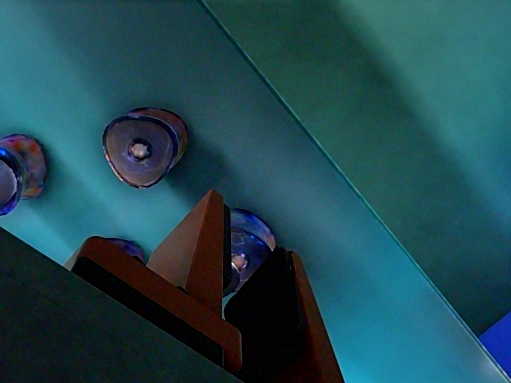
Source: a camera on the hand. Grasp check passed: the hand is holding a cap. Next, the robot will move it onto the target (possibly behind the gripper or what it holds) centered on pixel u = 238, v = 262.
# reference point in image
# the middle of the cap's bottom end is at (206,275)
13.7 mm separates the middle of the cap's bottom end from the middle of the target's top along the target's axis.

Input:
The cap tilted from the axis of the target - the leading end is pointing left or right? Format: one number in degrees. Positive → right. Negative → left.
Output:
3
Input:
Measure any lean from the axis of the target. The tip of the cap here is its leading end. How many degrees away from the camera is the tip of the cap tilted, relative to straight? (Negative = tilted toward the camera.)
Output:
-18°
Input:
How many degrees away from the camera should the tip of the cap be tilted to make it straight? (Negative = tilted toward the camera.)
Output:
18°
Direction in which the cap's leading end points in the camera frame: [0.12, -0.55, 0.83]
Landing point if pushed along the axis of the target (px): (211,256)
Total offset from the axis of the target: 9.2 mm
